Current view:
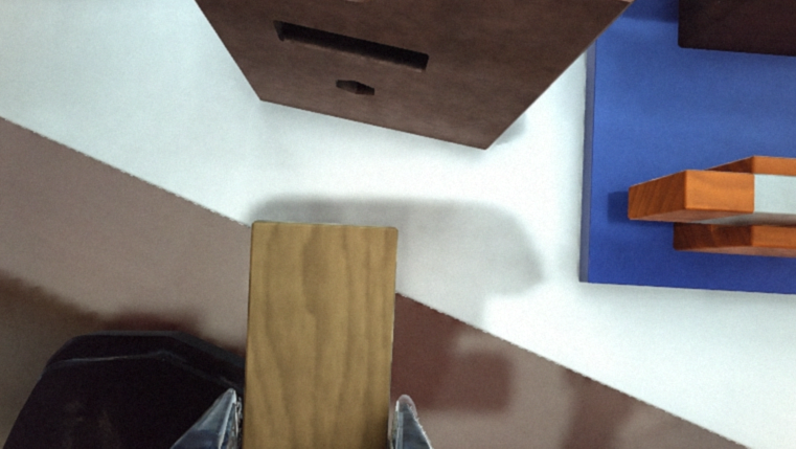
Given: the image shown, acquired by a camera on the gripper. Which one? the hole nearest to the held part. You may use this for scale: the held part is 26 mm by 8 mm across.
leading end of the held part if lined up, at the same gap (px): (312, 220)
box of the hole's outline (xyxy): [271, 19, 429, 73]

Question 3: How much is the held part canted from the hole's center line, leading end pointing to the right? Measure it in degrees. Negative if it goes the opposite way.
-10

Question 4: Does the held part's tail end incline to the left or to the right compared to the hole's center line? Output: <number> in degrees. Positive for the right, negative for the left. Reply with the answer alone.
10
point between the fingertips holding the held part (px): (316, 426)
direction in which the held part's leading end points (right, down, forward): [0.05, -1.00, -0.03]

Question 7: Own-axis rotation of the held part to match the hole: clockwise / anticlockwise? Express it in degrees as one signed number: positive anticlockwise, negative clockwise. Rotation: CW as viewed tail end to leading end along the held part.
7
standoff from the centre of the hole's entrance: 32.5 mm
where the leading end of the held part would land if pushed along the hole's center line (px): (363, 54)

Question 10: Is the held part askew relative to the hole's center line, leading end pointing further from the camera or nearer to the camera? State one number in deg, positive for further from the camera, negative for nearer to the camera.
-5

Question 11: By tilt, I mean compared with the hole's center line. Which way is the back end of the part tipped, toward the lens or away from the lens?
Away from the lens
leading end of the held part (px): (325, 223)
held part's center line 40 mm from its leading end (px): (315, 439)
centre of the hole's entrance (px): (351, 47)

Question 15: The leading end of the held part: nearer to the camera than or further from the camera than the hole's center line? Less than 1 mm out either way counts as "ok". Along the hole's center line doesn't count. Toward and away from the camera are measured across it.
further

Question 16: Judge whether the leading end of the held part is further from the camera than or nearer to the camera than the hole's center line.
further
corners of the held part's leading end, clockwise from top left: (251, 220), (255, 219), (392, 225), (399, 227)
